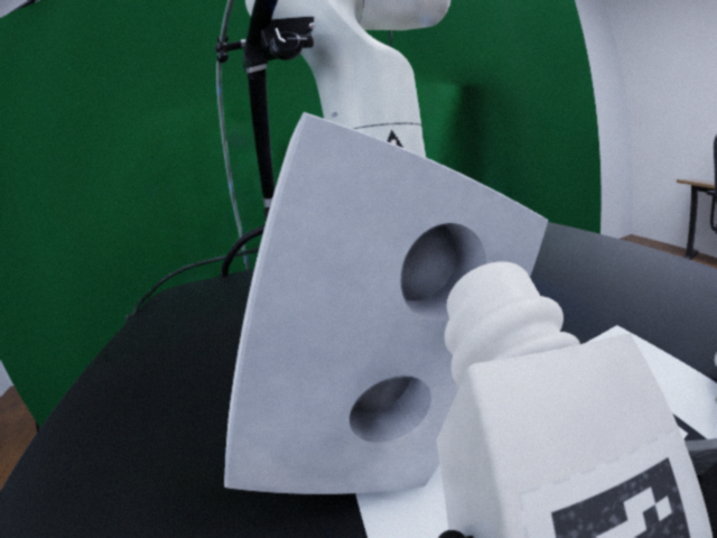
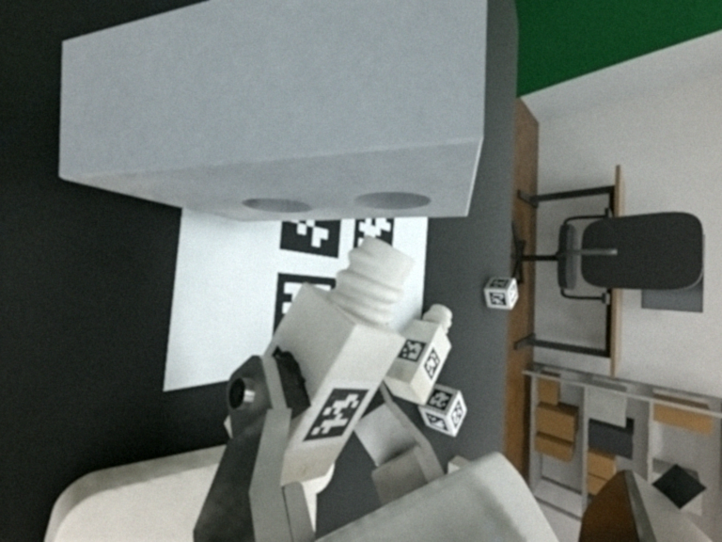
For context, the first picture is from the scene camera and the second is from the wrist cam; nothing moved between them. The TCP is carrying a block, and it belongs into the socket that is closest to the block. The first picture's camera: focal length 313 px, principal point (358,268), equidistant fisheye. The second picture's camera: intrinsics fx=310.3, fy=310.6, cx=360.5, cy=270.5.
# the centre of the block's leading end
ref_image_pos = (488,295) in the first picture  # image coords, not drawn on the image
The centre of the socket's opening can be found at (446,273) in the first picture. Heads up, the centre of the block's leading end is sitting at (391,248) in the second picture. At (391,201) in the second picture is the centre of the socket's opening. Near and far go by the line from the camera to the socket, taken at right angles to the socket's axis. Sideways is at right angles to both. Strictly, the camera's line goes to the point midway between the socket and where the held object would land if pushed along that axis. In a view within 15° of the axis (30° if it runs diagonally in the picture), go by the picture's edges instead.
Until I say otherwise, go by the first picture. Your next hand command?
Swing the block's rear end 28 deg toward the top of the picture, pivoting on its leading end. Move the block 1.7 mm toward the viewer. Then guide it straight in.
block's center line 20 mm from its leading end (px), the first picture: (519,371)
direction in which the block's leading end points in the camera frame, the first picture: [-0.03, -0.65, 0.76]
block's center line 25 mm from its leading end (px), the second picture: (355,309)
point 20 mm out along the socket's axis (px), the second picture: (390,259)
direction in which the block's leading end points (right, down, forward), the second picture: [0.49, -0.87, -0.05]
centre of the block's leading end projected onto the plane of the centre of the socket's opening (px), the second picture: (392,202)
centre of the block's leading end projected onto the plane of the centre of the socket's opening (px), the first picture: (451,275)
